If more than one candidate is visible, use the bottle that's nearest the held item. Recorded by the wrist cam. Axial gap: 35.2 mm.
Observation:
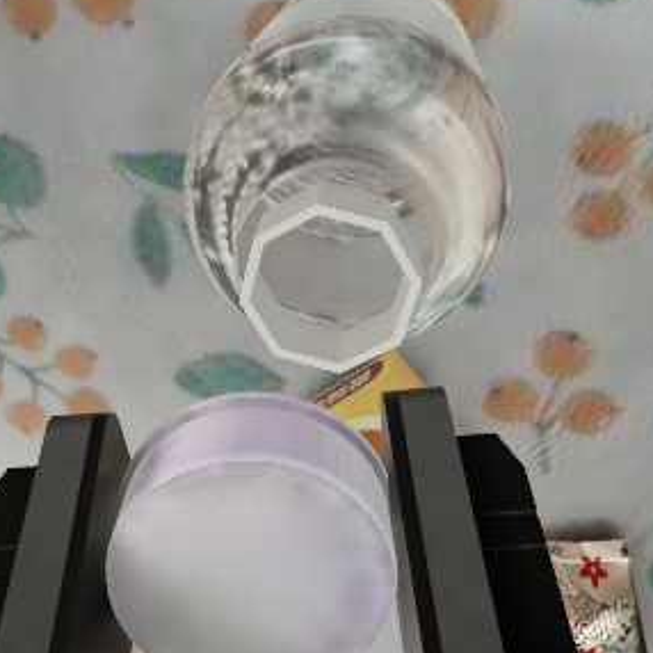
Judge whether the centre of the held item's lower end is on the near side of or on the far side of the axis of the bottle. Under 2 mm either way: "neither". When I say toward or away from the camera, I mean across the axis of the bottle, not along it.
far side
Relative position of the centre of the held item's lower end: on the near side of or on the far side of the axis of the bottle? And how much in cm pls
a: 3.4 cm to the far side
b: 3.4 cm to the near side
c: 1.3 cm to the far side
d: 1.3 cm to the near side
c
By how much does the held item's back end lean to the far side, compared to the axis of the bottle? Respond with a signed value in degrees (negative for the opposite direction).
-6
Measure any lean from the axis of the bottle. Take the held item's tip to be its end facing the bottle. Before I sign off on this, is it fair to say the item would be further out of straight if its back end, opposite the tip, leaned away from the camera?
No
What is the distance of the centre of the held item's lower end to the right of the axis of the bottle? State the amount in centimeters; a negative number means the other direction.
-0.4
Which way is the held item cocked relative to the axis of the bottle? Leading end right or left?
left
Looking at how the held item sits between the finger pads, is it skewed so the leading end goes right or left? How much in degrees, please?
0 degrees
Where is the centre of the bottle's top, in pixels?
[328, 292]
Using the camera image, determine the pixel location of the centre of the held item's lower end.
[256, 514]
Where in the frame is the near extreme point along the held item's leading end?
[277, 391]
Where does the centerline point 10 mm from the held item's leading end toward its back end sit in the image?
[253, 566]
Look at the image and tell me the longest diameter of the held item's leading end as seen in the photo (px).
274 px
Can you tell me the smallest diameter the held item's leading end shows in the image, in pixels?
234 px
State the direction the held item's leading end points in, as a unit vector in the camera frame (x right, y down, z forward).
[0.03, -0.40, 0.92]
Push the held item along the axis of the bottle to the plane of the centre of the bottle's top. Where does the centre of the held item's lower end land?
[287, 369]
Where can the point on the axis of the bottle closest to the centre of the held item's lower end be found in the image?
[307, 423]
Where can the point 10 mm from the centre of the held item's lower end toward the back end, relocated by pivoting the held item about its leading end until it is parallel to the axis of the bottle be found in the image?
[244, 572]
